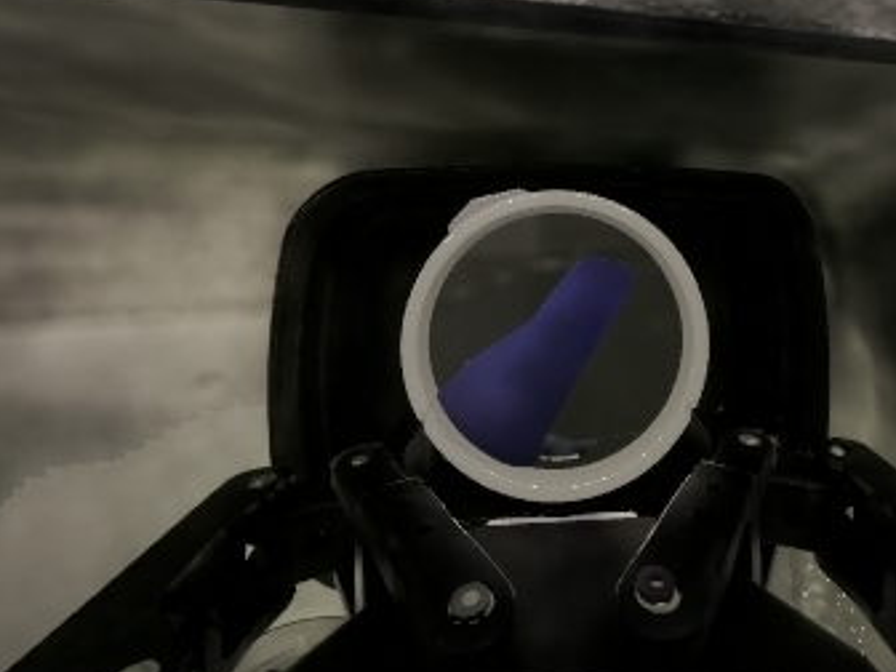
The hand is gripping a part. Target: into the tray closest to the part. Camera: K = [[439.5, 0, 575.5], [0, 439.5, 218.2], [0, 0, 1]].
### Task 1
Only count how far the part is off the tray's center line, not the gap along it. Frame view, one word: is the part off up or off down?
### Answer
up

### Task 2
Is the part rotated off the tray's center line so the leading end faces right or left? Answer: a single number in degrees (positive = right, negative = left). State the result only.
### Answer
11

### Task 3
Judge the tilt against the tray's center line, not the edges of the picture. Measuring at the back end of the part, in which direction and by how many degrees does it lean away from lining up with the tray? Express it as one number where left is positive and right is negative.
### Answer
+11°

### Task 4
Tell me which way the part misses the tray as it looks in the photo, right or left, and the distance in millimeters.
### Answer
Left, 22.6 millimeters

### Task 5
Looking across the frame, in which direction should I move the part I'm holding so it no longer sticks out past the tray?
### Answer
To the right.

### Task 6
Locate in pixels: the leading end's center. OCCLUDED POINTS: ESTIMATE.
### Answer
(551, 344)

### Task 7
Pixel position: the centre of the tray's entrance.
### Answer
(592, 356)

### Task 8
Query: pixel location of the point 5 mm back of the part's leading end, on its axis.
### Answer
(551, 348)

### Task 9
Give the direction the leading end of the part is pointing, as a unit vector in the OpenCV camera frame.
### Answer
[-0.04, 0.05, 1.00]

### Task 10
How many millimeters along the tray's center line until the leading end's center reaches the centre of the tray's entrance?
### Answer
Hard to tell at this size: about 27 to 46 mm. A closer look would help.

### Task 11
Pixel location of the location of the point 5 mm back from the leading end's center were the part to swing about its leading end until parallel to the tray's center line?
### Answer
(554, 347)

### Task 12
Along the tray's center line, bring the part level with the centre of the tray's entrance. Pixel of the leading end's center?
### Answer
(536, 325)
